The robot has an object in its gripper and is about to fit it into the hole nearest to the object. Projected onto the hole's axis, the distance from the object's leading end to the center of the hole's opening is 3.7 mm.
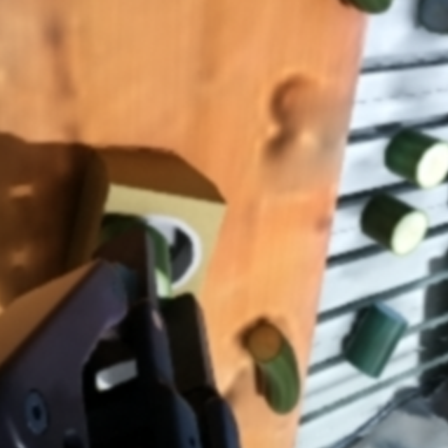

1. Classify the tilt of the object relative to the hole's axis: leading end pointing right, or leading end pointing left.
Right
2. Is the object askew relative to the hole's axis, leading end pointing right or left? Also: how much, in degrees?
8.9° right
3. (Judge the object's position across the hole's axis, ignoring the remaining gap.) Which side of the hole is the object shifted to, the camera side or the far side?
The camera side, 7.2 mm.
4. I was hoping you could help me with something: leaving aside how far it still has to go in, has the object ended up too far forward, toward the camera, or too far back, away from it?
forward
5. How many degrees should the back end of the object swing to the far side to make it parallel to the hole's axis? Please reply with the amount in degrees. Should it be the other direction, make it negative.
-2.2
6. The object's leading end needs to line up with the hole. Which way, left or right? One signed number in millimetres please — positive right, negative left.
9.2
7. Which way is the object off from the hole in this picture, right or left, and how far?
Left, 9.2 mm
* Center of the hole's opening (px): [155, 256]
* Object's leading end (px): [130, 251]
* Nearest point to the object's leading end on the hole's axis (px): [156, 261]
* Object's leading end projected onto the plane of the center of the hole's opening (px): [129, 246]
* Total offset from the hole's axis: 11.7 mm
